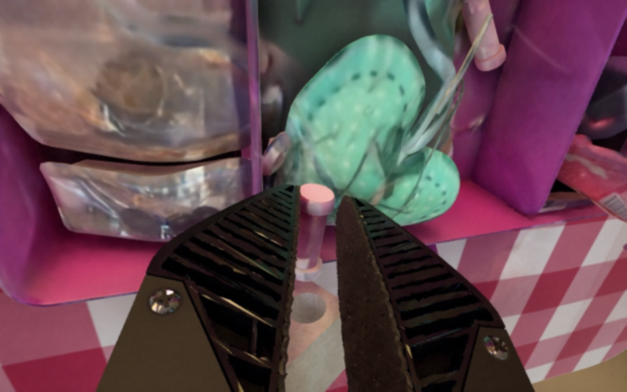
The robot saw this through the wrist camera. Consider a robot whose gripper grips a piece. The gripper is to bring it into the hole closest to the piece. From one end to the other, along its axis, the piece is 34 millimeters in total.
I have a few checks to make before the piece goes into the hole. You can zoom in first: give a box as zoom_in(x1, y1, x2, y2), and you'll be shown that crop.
zoom_in(250, 170, 430, 350)
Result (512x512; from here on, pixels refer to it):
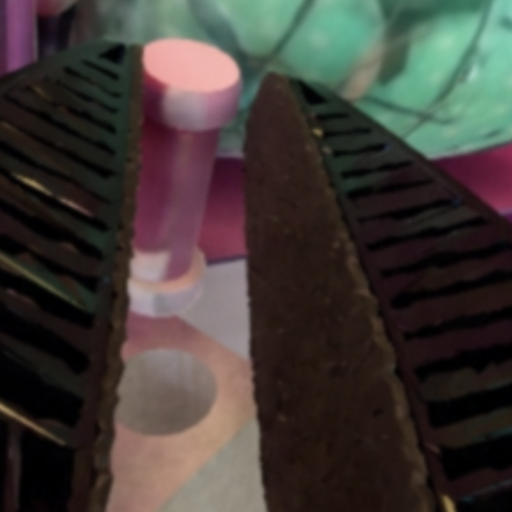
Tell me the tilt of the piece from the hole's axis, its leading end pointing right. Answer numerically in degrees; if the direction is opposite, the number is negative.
-12
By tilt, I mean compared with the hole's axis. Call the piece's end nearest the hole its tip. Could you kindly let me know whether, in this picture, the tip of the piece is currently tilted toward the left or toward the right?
The tip is tilted toward the left.
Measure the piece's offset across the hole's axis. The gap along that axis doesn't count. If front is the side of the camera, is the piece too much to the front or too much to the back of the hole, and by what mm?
Too much to the back, 2.8 mm.
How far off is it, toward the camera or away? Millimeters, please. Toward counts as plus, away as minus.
-2.8 mm
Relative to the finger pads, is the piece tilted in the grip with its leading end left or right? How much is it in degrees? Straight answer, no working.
right, 4 degrees
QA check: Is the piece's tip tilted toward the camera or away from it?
The tip is tilted 2° away from the camera.
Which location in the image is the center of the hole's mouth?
x=160, y=390
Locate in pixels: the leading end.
x=153, y=285
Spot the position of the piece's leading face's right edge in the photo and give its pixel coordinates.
x=200, y=289
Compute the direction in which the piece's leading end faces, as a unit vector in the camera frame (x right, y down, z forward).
[-0.18, 0.85, 0.50]
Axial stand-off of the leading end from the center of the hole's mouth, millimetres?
16.1 mm
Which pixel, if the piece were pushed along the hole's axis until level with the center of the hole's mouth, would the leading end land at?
x=158, y=374
